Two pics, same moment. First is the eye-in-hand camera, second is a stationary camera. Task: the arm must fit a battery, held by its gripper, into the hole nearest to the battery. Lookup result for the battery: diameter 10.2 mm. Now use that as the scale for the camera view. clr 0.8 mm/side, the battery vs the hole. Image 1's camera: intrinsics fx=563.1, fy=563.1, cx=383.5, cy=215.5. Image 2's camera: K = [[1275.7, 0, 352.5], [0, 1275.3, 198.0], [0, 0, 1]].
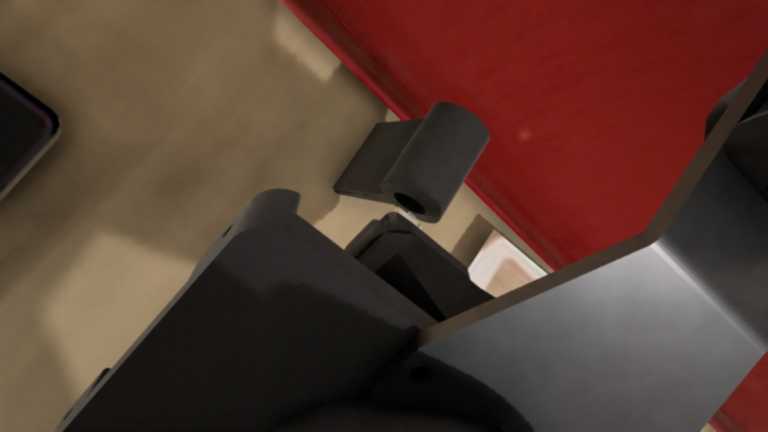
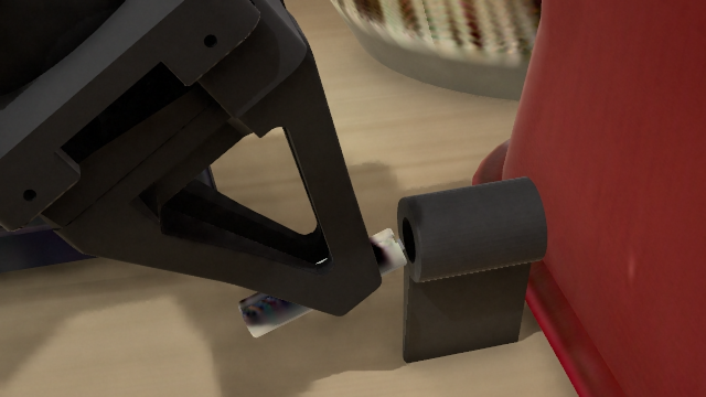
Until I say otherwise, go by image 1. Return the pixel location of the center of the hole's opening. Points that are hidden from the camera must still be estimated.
(409, 203)

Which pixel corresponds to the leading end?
(412, 214)

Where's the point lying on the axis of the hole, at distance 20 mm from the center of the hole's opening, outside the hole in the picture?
(376, 255)

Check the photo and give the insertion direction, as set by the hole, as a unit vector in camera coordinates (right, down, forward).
[0.52, -0.81, 0.27]

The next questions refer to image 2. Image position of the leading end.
(402, 243)

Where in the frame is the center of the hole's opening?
(408, 240)

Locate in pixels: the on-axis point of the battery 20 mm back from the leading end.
(331, 278)

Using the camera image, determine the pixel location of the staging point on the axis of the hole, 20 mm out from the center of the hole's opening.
(332, 253)

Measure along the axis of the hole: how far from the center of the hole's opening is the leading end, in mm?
2.4 mm

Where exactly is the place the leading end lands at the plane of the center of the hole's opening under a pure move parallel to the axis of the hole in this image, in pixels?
(411, 242)

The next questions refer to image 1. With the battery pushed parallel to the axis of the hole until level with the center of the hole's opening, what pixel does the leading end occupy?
(416, 208)

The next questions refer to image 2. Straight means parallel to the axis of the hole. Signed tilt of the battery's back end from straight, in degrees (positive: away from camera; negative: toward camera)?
+11°

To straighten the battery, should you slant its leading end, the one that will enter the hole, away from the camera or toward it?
away

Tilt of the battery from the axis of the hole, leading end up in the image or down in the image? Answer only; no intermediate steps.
up

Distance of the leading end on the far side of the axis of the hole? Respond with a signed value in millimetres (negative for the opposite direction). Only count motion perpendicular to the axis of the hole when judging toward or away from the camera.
-2.6

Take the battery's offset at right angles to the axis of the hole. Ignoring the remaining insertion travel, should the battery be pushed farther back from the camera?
Yes.

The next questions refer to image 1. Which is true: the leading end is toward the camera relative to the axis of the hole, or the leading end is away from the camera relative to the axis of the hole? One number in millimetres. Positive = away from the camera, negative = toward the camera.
+0.1
